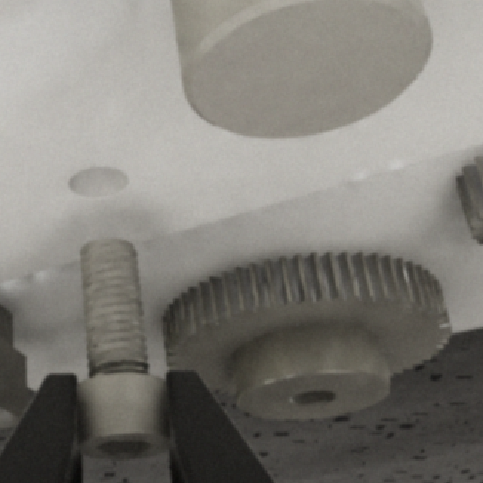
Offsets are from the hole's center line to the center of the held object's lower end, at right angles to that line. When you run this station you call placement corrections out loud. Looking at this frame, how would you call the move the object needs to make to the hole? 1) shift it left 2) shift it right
1

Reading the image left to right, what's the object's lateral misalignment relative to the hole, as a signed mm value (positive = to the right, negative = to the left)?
+0.6 mm

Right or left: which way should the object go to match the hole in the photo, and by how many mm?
Left, 0.6 mm

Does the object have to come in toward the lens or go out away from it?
out

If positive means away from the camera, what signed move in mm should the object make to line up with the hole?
+2.0 mm
